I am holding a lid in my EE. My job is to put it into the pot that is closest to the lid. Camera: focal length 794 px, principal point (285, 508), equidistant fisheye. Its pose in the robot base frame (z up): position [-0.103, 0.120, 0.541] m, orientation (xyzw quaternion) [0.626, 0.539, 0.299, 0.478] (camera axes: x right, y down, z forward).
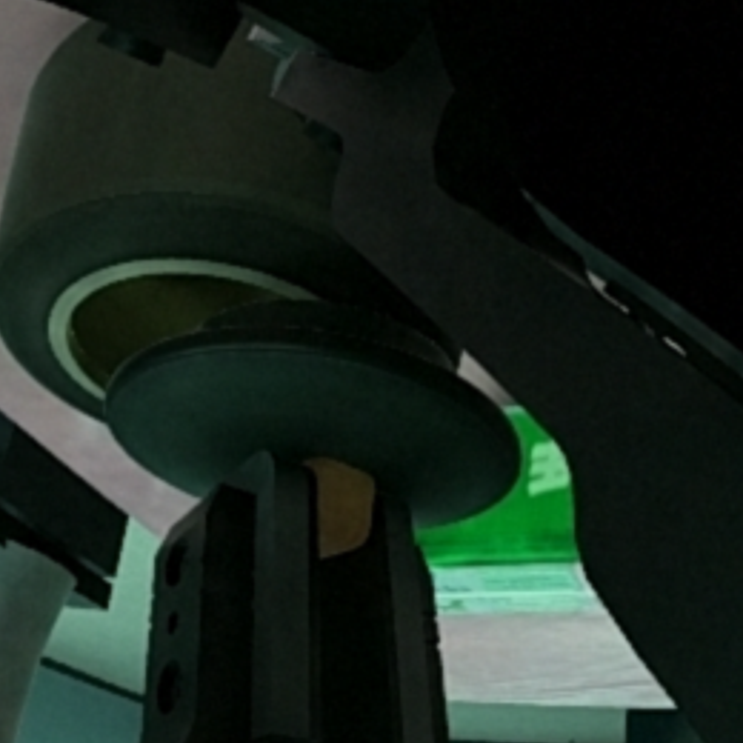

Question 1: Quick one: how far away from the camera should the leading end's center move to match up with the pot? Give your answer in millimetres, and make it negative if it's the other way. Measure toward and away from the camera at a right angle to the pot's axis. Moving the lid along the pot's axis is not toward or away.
19.1

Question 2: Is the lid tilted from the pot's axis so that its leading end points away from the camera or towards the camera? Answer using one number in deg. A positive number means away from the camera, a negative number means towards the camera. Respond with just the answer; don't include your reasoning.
-2

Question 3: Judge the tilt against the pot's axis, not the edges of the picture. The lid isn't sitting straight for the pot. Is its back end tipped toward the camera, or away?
Away

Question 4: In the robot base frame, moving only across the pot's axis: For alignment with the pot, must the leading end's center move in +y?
No

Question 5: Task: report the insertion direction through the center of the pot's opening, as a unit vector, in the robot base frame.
[0.00, 0.00, -1.00]

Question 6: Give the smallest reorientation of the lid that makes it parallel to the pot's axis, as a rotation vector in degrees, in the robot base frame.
[-1, -1, 0]

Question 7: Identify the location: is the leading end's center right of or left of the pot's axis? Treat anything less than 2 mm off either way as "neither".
Right

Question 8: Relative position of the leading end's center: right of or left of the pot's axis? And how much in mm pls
17.8 mm right

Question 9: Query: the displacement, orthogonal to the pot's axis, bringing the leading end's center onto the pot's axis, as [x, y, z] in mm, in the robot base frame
[11.6, -23.4, 0.0]

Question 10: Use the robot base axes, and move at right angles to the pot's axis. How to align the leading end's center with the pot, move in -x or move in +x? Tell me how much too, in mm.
11.6 mm +x
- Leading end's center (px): (321, 380)
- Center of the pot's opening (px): (213, 367)
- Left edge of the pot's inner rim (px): (66, 343)
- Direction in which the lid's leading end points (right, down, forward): [0.16, -0.93, 0.34]
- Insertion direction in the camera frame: [0.14, -0.92, 0.36]
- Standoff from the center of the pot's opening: 10.1 mm
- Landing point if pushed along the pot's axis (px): (329, 326)
